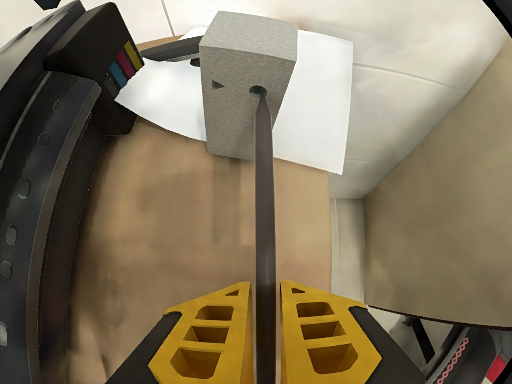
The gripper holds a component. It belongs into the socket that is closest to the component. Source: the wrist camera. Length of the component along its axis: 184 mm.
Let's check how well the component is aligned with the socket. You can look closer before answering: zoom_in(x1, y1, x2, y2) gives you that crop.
zoom_in(210, 70, 310, 170)
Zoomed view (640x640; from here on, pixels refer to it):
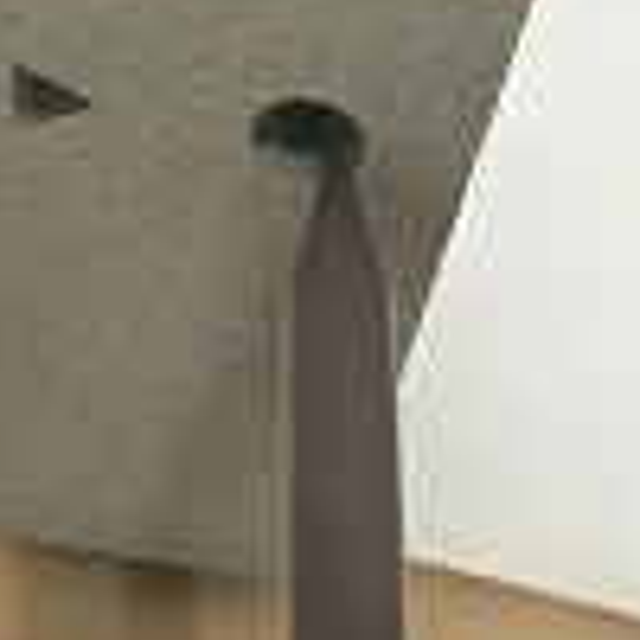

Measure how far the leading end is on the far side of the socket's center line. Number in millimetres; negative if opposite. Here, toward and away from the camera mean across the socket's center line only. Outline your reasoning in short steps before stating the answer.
Leading end at (335, 149), socket at (307, 141)
Gap along the axis ≈ 0.2 mm
Pushed straight in, it lands at (335, 147)
Its miss has a component of 1.4 px farther from the camera
Scale that way ≈ 8.21 px/mm
Offset = 1.4 / 8.21 = 0.2 mm
Answer: 0.2

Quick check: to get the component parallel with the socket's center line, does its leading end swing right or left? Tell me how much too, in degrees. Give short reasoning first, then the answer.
Leading end at (335, 149)
30 mm back along its center line: (343, 459)
If it were straight, that would be at (286, 443)
The difference has a component of 59.5 px right
At about 13.81 px/mm, that's 59.5 / 13.81 = 4.3 mm
Its rear end leans asin(4.3 / 30) = 8° that way, so its leading end points left
Answer: 8° right

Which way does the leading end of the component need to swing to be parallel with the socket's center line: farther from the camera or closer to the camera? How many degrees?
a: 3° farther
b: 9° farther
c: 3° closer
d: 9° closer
a

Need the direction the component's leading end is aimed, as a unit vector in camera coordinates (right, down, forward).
[-0.01, -0.96, 0.29]

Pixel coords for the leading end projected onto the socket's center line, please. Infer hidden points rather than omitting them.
(307, 142)
